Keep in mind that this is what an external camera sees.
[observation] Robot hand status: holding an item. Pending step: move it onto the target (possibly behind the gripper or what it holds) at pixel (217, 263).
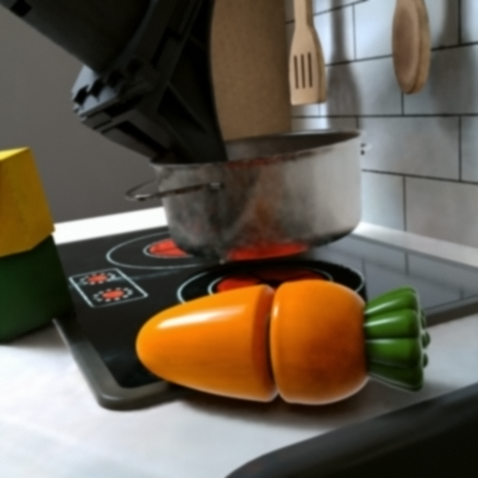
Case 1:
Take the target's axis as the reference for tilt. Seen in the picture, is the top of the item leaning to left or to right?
left
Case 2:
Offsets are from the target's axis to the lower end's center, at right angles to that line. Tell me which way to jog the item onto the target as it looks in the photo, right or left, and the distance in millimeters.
Left, 29.9 millimeters
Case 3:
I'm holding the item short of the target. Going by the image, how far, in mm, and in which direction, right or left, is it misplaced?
29.9 mm, right
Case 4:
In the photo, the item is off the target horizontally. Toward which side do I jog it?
The left side
